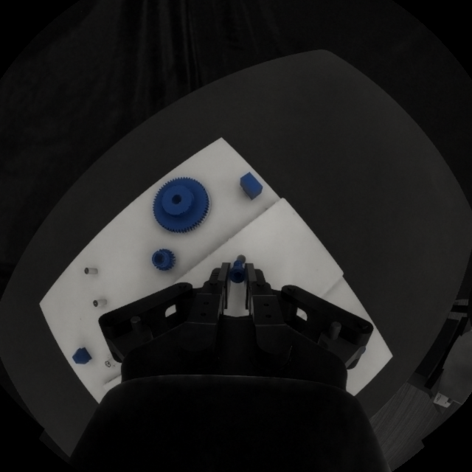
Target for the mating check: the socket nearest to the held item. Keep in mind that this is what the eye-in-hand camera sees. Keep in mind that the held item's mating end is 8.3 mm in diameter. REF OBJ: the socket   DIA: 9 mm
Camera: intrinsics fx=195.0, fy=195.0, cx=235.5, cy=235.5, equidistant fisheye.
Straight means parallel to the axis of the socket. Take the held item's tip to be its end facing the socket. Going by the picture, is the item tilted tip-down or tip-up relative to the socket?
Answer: tip-up

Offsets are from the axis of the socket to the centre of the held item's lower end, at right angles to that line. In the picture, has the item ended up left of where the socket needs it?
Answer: Yes

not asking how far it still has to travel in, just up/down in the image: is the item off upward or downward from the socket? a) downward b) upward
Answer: a

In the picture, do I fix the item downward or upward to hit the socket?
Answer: Fix it upward in the picture.

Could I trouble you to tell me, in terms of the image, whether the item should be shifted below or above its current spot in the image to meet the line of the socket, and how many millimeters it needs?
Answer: Above, 5 mm
